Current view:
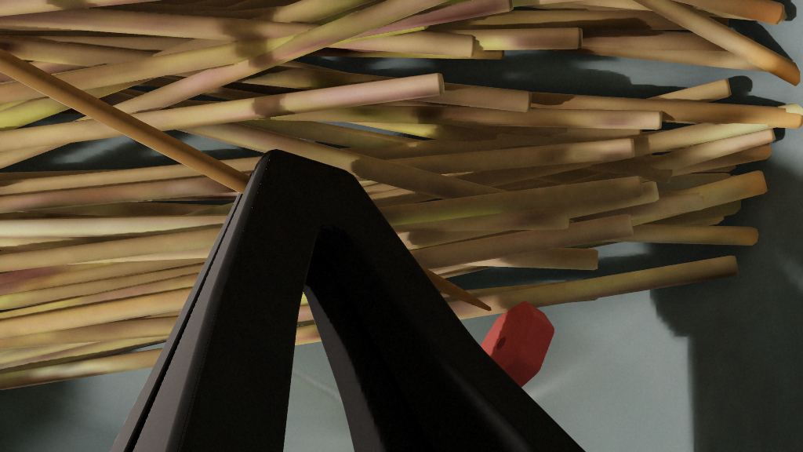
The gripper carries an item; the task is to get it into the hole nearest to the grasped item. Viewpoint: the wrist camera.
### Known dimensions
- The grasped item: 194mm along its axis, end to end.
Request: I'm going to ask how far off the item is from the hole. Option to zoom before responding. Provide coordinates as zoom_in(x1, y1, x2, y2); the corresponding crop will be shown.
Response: zoom_in(420, 280, 540, 400)
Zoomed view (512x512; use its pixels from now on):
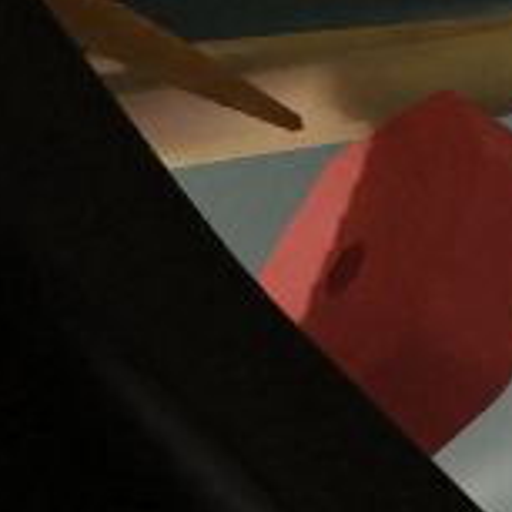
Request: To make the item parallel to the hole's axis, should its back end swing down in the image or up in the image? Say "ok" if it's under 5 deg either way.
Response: Up
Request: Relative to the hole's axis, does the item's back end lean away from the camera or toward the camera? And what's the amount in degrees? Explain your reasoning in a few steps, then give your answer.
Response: If it were straight, the item would be seen about 69° from end-on
It's seen about 63° from end-on
Its back end leans 69 - 63 = 6° toward the camera, so its leading end points away from the camera
Final answer: Toward, 6 deg
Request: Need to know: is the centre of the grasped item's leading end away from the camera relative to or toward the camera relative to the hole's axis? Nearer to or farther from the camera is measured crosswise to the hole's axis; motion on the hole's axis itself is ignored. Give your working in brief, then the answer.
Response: Leading end at (304, 128), hole at (345, 268)
Gap along the axis ≈ 3.0 mm
Pushed straight in, it lands at (369, 172)
Its miss has a component of 33.2 px away from the camera
Scale that way ≈ 10.71 px/mm
Offset = 33.2 / 10.71 = 3.1 mm
Final answer: Away
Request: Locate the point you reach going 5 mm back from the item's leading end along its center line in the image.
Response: (191, 70)
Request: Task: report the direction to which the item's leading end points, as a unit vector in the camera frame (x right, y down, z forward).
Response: [0.83, 0.44, 0.34]
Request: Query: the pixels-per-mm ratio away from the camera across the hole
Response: 10.9
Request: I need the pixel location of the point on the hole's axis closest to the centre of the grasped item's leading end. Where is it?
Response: (278, 224)
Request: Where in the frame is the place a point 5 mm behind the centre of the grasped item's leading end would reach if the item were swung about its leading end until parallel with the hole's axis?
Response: (194, 53)
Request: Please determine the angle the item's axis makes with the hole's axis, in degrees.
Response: 9 deg
